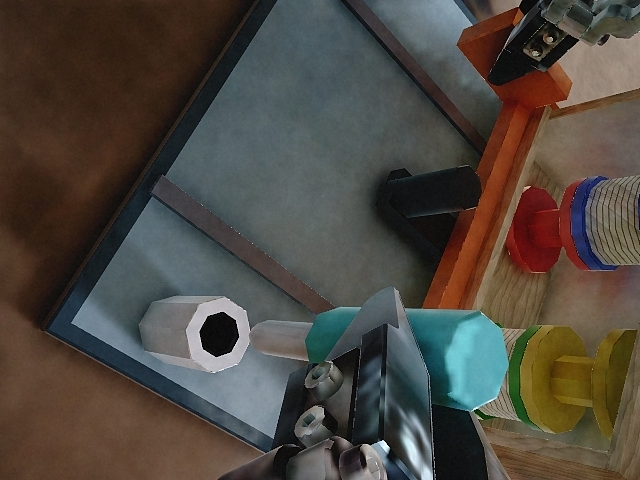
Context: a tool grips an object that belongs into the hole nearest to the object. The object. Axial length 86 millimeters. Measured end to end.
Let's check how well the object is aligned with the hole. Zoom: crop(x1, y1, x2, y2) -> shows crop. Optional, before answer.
crop(170, 260, 340, 430)
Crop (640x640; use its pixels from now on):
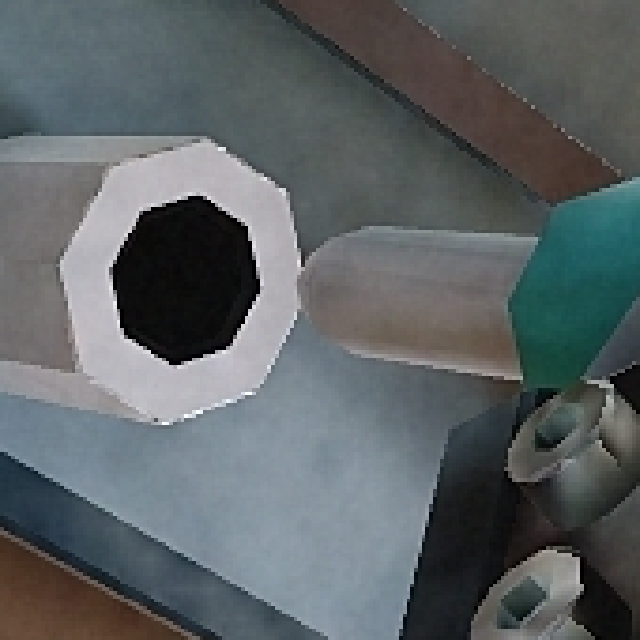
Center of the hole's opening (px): (186, 279)
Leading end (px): (325, 285)
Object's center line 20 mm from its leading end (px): (457, 300)
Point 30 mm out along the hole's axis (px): (387, 300)
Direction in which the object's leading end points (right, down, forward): [-0.55, 0.07, 0.83]
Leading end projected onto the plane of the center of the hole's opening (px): (227, 276)
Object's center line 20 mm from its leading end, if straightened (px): (473, 300)
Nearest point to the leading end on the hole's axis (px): (282, 289)

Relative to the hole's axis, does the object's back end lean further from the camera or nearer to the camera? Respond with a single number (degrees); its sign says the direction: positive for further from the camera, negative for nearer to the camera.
-4

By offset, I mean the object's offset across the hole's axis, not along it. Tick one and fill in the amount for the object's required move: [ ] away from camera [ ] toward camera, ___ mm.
Toward camera, 4 mm

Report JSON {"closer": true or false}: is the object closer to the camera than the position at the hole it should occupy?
{"closer": false}
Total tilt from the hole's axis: 4 deg
